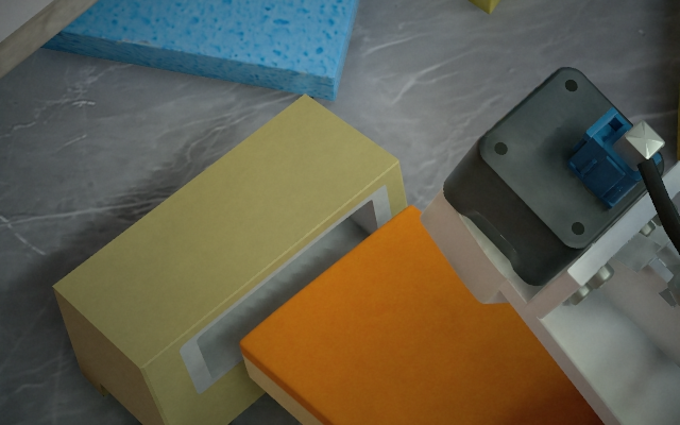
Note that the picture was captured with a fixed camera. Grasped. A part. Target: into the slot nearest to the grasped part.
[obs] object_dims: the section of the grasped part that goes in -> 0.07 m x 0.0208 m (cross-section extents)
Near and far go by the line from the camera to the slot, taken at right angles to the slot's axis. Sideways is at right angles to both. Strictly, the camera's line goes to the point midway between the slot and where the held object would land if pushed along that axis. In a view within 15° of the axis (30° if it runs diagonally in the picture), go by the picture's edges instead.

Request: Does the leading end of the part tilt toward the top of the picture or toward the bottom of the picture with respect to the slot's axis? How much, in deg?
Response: Up, 1°
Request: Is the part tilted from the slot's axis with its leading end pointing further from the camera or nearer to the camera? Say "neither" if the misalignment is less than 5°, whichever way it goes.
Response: neither
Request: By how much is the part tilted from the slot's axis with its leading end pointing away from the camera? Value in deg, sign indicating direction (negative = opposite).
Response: -1
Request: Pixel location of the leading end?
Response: (328, 287)
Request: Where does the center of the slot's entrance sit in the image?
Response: (292, 288)
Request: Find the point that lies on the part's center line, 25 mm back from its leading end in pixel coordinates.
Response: (384, 334)
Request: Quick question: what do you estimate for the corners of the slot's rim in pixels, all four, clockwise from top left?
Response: (195, 339), (371, 196), (381, 240), (211, 380)
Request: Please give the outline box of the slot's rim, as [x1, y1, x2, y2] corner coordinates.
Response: [195, 196, 381, 380]
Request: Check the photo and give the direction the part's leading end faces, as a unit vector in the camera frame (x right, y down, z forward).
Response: [-0.66, -0.53, 0.54]
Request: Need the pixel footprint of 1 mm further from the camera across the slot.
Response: 1.8
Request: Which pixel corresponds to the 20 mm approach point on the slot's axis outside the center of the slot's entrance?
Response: (335, 323)
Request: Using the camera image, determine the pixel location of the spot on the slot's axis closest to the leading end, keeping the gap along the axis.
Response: (313, 305)
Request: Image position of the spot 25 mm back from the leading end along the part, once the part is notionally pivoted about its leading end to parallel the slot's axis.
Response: (385, 332)
